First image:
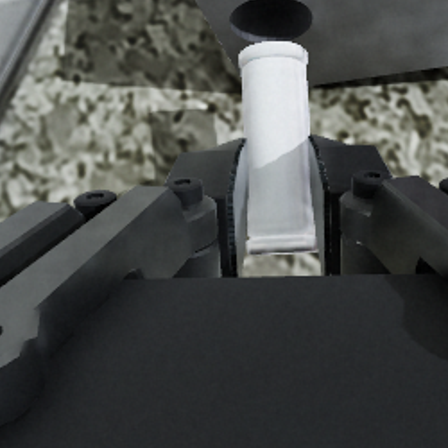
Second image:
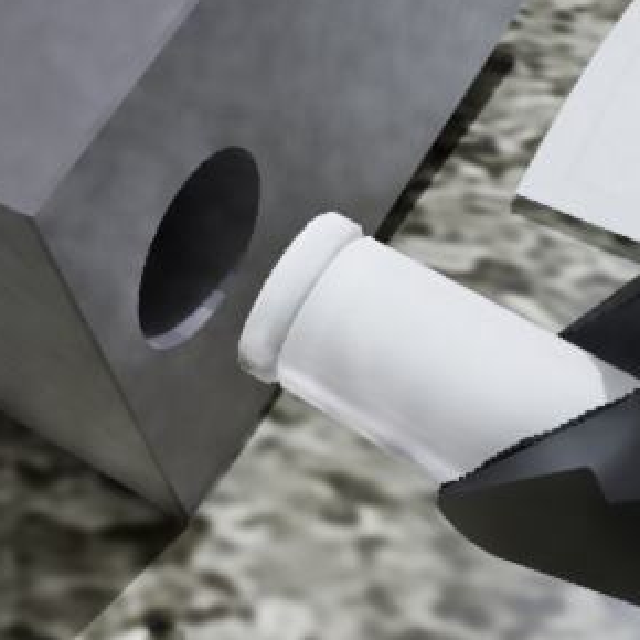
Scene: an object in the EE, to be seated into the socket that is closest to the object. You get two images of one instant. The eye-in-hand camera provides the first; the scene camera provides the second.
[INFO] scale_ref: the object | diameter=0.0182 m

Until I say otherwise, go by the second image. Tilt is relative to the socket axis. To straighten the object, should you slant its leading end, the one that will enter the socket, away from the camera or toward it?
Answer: away
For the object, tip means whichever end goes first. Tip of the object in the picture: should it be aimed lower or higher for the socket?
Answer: lower
